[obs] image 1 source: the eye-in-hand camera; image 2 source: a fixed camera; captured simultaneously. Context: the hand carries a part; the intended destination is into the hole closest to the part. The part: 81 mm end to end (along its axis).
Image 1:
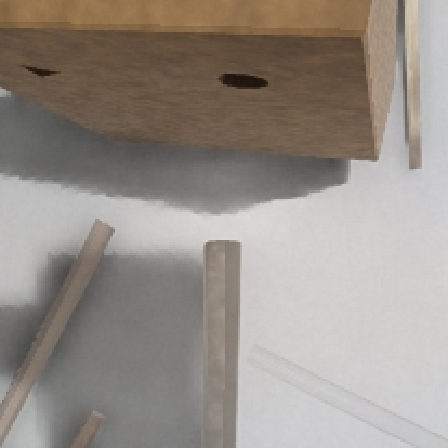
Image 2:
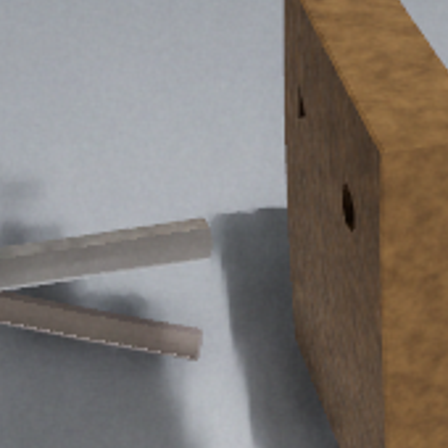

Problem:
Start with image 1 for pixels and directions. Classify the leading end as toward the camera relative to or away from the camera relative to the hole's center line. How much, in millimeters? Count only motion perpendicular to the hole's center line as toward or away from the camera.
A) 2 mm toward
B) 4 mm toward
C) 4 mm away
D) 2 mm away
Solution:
D

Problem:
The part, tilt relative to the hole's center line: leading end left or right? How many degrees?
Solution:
Left, 6 deg

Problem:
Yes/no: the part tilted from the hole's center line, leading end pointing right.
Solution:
No

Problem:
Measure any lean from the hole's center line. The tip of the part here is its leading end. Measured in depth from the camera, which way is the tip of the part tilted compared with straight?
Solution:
Away from the camera

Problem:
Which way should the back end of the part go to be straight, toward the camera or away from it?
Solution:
Away from the camera, by 11°.
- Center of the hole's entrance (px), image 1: (242, 81)
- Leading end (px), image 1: (223, 244)
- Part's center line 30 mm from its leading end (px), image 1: (219, 415)
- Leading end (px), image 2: (205, 240)
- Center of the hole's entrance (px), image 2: (348, 208)
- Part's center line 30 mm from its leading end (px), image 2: (24, 264)
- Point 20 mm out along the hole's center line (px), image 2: (228, 228)
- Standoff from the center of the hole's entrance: 24 mm
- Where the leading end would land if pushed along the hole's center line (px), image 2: (348, 215)
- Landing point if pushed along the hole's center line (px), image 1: (243, 84)
